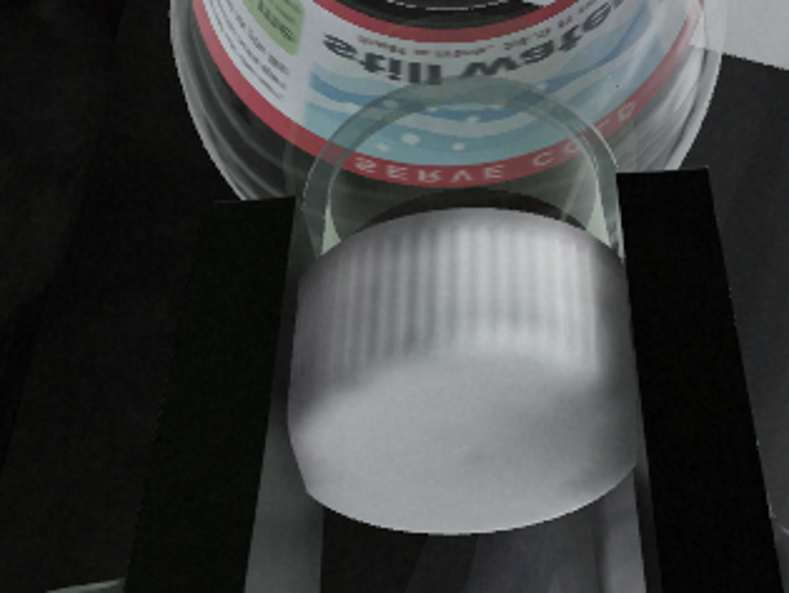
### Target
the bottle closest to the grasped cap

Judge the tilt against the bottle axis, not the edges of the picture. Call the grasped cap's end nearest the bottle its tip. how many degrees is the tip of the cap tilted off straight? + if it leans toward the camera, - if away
+15°
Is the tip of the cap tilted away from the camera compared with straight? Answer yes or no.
no
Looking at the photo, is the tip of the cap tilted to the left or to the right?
To the right.
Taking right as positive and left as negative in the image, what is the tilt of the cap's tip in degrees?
2°
